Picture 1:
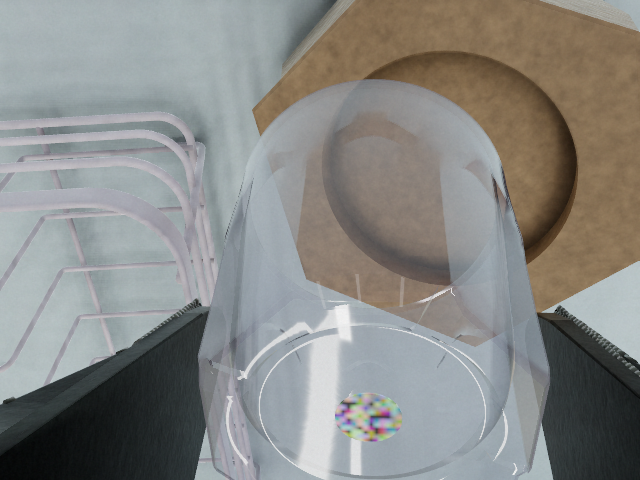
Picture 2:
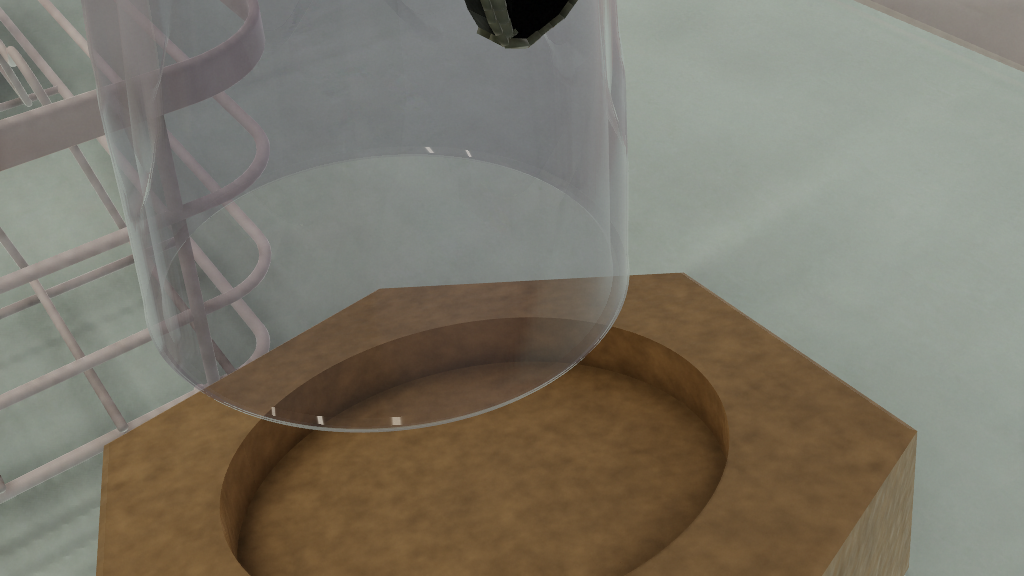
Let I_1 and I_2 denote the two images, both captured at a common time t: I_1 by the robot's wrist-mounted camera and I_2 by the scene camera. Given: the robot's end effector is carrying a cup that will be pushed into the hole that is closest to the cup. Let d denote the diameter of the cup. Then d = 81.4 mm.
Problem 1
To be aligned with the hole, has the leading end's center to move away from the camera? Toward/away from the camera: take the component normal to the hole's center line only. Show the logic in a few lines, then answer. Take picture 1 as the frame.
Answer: Picture 1: leading end at [372, 207], hole at [441, 179]
Picture 2: leading end at [392, 268], hole at [472, 436]
Let g be the gap along the axis, d the offset away from picture 1's camera, and s the offset to the right in picture 1
s ≈ -16.5 mm
In picture 1 it looks 15.3 mm out along the axis: 0.42 g + 0.91 d + 0.08 s = 15.3
In picture 2 it looks 30.9 mm out along the axis: 0.83 g - 0.08 d - 0.55 s = 30.9
Solving: g = 26.9 mm, d = 5.9 mm
Final answer: No

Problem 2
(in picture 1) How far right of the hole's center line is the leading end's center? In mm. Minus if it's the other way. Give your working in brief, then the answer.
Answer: Leading end at [372, 207], hole at [441, 179]
Gap along the axis ≈ 26.8 mm
Pushed straight in, it lands at [390, 174]
Its miss has a component of 48.1 px left
Scale that way ≈ 2.92 px/mm
Offset = 48.1 / 2.92 = 16.5 mm
Final answer: -16.5

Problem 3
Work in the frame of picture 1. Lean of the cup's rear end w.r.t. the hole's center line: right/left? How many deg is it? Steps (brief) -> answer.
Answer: Leading end at [372, 207]
50 mm back along its center line: [369, 302]
If it were straight, that would be at [322, 295]
The difference has a component of 45.0 px right
At about 4.12 px/mm, that's 45.0 / 4.12 = 10.9 mm
Its rear end leans asin(10.9 / 50) = 13° that way, so its leading end points left
Final answer: Right, 13°
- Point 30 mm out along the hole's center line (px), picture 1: [426, 218]
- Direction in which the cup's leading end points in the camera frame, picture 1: [0.08, -0.50, 0.86]
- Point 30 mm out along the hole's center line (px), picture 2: [443, 278]
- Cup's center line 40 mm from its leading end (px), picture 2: [370, 47]
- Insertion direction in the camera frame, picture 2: [0.14, 0.89, 0.43]
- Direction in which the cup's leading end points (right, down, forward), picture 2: [0.01, 0.80, 0.60]
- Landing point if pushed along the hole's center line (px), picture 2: [420, 398]
